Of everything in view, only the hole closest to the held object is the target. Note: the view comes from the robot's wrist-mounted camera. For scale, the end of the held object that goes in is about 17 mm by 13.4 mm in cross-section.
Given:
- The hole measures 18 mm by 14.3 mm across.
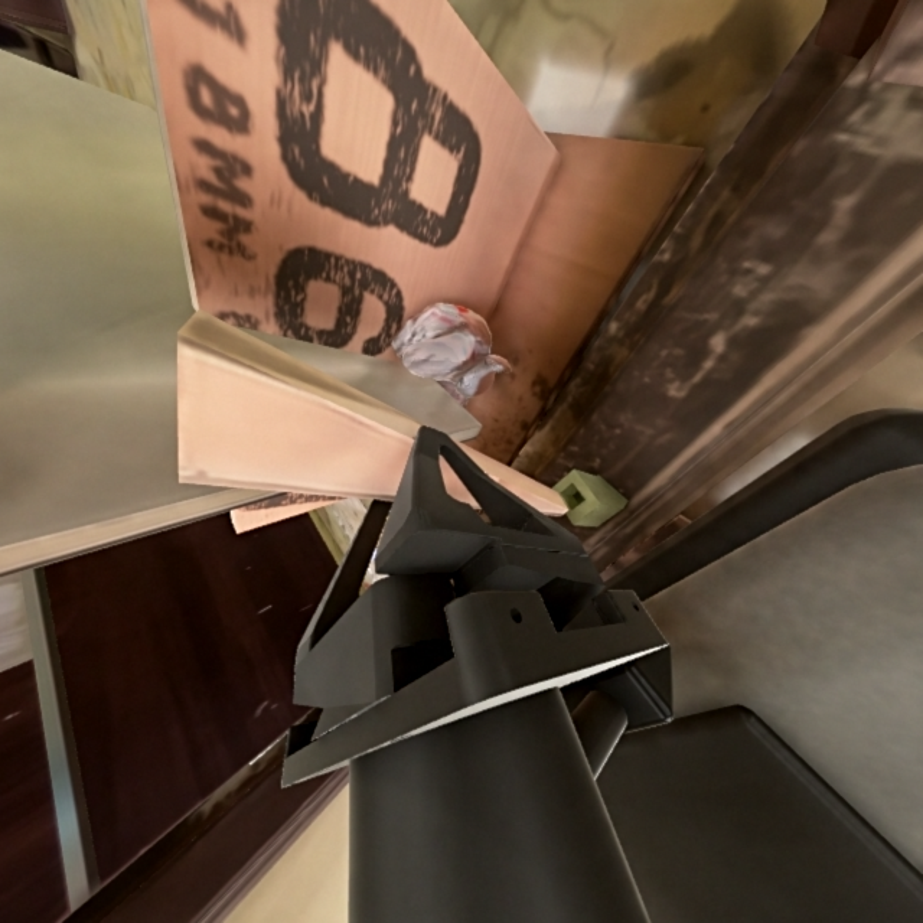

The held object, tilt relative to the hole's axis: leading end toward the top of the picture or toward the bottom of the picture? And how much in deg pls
down, 3 degrees
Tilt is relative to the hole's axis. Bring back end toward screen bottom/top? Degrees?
Toward screen bottom, 3°
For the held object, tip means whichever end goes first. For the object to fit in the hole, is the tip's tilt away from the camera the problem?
No
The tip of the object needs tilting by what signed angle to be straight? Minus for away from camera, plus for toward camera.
-3°
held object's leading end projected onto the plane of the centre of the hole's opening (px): (570, 505)
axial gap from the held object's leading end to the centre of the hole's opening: 17 mm
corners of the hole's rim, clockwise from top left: (559, 493), (572, 482), (585, 499), (571, 510)
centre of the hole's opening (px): (572, 496)
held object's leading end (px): (559, 504)
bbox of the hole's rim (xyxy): [559, 482, 585, 510]
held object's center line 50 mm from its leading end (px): (516, 492)
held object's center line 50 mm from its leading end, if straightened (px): (518, 498)
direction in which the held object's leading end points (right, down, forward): [0.78, 0.24, 0.58]
